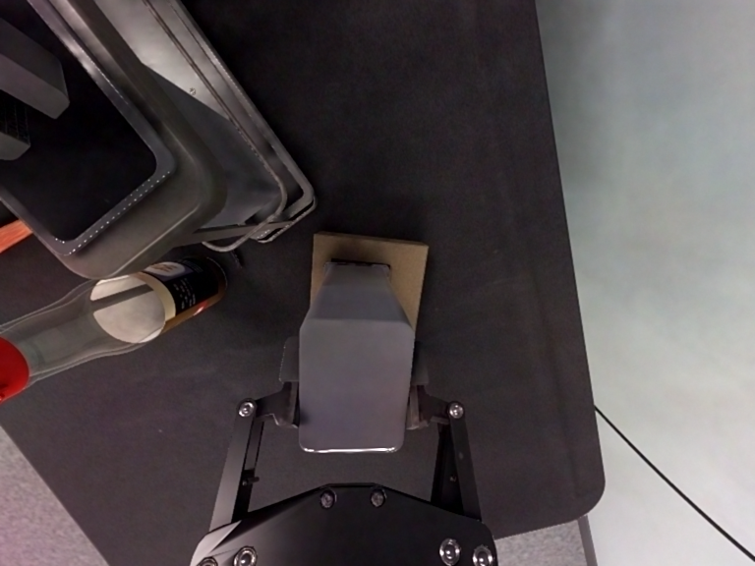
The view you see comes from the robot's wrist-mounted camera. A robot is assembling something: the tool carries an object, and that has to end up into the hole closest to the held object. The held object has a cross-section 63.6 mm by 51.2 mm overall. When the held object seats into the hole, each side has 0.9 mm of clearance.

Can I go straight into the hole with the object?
No. Swing the object's back end 3° to the left and 2° away from the viewer, pivoting on its leading end. Twist it 2° clockwise, as seen from its back end. Then push it straight in.
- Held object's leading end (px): (355, 302)
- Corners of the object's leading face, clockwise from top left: (323, 261), (389, 264), (384, 340), (321, 338)
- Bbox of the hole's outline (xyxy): [321, 257, 393, 340]
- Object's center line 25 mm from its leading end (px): (355, 312)
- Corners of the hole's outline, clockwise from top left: (326, 257), (393, 264), (383, 340), (321, 334)
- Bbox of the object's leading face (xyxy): [321, 261, 389, 340]
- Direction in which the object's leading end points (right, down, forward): [-0.08, -0.22, 0.97]
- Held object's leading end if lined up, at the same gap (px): (355, 302)
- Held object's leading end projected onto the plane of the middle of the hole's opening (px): (355, 300)
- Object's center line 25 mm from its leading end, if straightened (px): (352, 313)
